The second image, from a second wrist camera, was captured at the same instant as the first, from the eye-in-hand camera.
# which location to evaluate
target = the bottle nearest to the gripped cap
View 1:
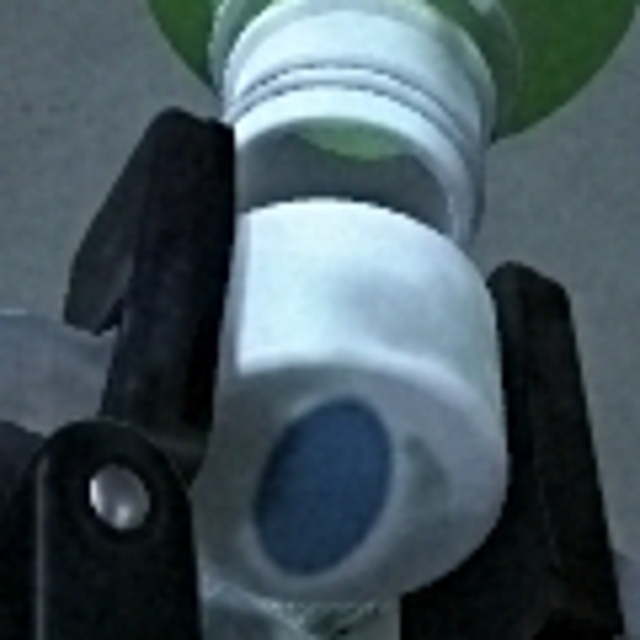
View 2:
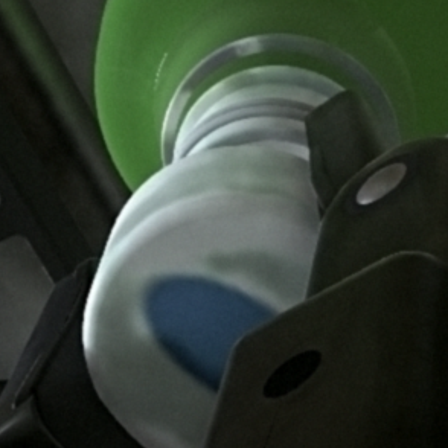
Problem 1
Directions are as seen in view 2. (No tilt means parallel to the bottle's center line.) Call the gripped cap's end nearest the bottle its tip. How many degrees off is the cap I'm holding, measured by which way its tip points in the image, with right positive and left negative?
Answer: -2°
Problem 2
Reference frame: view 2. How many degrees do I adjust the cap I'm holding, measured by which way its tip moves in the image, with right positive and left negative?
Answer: 2°
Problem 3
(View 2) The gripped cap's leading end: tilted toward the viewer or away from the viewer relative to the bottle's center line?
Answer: Away
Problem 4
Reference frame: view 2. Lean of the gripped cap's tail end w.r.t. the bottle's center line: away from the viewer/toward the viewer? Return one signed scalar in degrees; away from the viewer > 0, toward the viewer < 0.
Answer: -6
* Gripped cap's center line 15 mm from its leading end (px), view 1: (323, 470)
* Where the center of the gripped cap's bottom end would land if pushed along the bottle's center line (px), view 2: (253, 216)
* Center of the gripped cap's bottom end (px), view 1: (324, 331)
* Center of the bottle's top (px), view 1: (339, 221)
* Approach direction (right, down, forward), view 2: [0.03, -0.47, 0.88]
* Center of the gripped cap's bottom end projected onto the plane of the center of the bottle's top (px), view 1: (343, 203)
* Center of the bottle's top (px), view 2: (270, 227)
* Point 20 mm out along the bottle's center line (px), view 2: (261, 306)
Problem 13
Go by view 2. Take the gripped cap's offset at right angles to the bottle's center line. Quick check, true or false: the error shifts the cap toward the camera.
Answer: True
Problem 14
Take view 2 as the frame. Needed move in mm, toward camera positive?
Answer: -1 mm
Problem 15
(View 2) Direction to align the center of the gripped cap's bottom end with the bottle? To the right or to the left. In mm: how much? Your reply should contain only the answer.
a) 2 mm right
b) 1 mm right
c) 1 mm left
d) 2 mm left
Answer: a
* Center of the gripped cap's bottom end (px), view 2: (244, 280)
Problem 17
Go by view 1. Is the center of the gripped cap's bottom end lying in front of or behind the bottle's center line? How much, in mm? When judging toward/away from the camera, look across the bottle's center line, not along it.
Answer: In front, 2 mm
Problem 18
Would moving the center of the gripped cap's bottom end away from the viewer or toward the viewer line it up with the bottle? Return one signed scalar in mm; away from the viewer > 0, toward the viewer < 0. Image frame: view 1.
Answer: +2
